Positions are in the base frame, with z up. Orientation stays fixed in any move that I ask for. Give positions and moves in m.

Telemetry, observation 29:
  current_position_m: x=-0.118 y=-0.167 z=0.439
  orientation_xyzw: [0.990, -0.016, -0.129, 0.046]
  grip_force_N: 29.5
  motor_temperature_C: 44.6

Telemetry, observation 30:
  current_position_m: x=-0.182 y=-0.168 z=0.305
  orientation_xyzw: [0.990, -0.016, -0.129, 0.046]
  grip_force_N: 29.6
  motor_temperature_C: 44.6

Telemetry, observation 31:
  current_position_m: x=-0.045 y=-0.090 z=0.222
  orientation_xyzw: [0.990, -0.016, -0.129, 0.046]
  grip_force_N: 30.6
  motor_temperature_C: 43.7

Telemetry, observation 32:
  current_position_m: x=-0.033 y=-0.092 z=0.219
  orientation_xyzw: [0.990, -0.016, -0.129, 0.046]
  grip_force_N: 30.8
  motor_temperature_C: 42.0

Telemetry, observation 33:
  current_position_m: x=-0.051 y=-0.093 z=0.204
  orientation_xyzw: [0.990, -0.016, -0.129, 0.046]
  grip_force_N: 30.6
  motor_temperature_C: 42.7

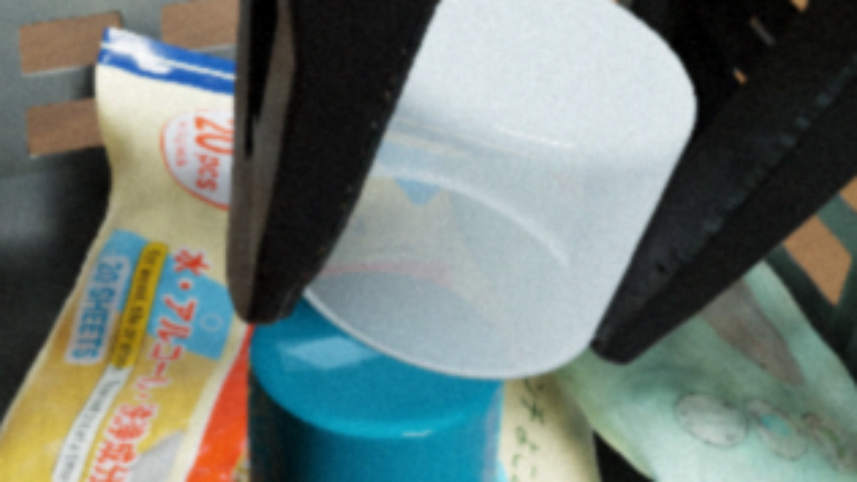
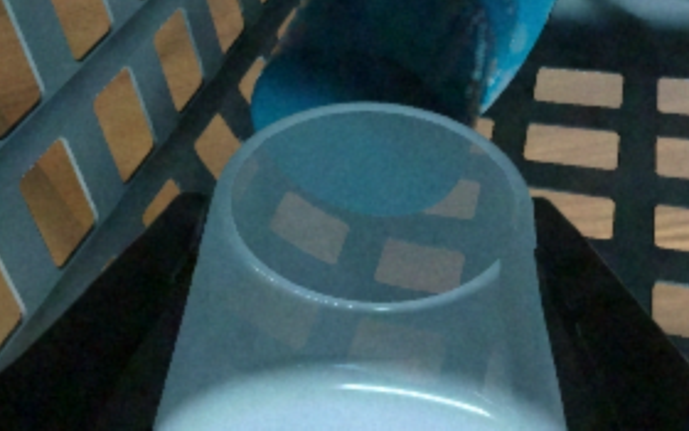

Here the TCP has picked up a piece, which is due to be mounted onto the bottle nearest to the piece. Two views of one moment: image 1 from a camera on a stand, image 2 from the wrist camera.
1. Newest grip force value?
30.6 N
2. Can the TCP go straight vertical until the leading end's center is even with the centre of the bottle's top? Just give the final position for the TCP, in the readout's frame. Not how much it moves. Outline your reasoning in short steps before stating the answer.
Now at x=-0.051 y=-0.093 z=0.204
Move by x=0.000 y=0.000 z=-0.009
x: -0.051 + 0.000 = -0.051
y: -0.093 + 0.000 = -0.093
z: 0.204 - 0.009 = 0.195
Answer: x=-0.051 y=-0.093 z=0.195
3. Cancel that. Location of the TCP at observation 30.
x=-0.182 y=-0.168 z=0.305
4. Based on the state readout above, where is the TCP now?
x=-0.051 y=-0.093 z=0.204
